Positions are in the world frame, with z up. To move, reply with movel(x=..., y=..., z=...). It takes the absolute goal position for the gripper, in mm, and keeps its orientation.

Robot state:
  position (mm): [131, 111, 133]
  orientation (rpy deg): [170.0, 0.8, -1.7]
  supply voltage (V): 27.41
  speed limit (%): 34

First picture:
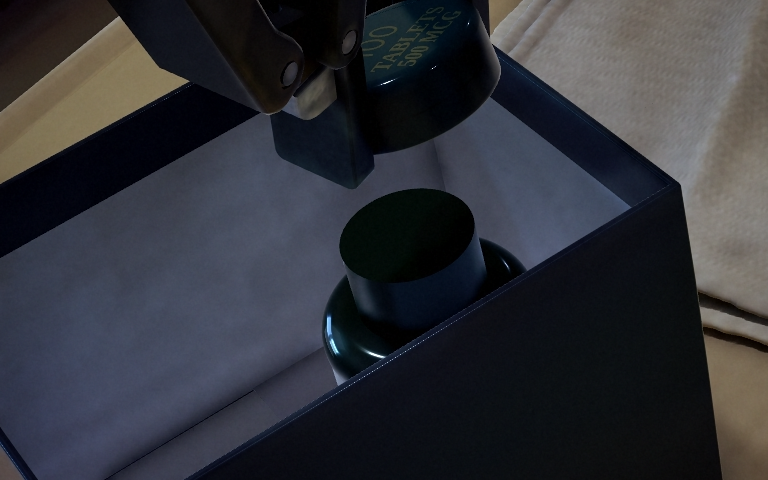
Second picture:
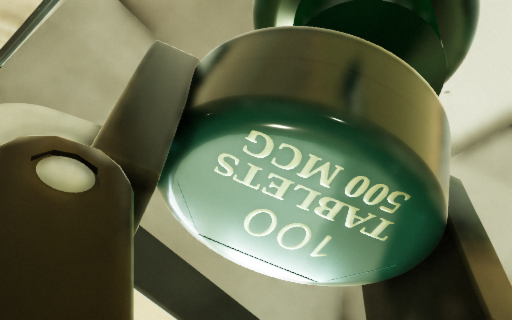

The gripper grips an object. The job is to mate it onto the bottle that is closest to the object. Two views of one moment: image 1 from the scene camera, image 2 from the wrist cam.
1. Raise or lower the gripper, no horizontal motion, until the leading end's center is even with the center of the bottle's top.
movel(x=131, y=111, z=102)
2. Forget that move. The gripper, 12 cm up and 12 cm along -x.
movel(x=11, y=111, z=253)
